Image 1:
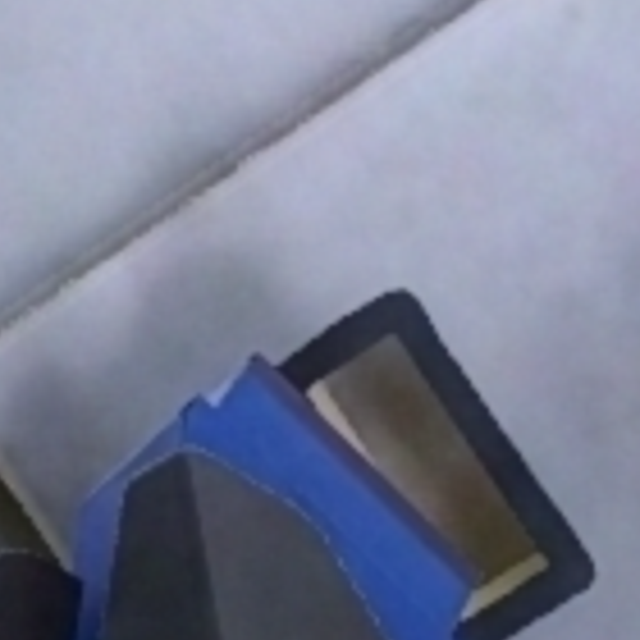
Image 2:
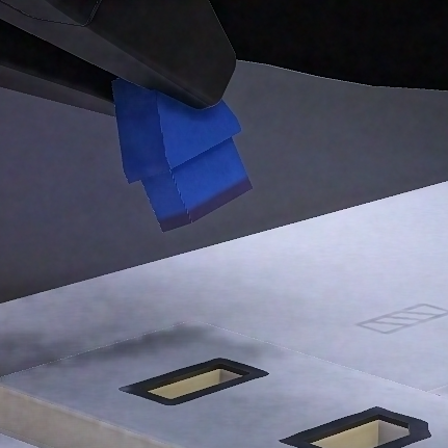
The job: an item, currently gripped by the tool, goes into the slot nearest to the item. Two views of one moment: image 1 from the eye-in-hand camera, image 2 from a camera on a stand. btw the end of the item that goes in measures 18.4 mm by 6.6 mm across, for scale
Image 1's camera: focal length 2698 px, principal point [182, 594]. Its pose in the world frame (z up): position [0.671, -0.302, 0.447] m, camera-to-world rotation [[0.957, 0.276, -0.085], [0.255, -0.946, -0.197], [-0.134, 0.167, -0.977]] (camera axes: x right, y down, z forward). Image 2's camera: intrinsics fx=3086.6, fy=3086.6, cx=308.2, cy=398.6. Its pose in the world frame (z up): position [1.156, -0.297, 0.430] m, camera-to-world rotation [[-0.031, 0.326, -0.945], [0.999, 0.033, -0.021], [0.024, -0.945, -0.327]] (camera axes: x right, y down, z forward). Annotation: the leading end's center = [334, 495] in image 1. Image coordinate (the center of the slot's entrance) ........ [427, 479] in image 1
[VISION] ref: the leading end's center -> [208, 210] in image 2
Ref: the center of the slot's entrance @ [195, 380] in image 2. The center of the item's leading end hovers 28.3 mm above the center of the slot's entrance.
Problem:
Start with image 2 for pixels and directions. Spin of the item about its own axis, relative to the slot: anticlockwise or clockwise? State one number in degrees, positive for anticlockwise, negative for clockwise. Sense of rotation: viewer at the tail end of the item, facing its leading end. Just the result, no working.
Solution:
10
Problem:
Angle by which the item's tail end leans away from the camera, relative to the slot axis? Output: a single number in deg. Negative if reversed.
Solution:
9
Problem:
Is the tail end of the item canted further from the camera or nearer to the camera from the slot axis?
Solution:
Further
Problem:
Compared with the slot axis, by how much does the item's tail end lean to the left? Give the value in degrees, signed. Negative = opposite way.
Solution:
23
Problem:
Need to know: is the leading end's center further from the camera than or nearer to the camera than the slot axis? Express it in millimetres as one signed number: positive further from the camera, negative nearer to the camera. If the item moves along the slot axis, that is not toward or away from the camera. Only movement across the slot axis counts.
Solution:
4.5
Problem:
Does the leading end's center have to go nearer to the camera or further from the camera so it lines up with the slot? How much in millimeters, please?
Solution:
4.5 mm nearer
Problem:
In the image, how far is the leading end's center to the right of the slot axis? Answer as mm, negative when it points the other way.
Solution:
1.7
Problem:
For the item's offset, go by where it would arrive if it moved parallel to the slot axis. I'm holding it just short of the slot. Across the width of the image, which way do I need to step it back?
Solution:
To the left.
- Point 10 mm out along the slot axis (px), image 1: [420, 498]
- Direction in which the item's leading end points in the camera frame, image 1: [0.35, -0.50, 0.79]
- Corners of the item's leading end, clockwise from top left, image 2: [162, 232], [223, 197], [253, 188], [192, 223]
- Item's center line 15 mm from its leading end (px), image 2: [173, 126]
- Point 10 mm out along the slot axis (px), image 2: [196, 323]
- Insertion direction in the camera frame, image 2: [-0.02, 0.94, 0.33]
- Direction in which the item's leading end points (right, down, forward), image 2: [0.38, 0.91, 0.17]
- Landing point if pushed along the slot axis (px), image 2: [206, 372]
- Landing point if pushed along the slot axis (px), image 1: [367, 440]
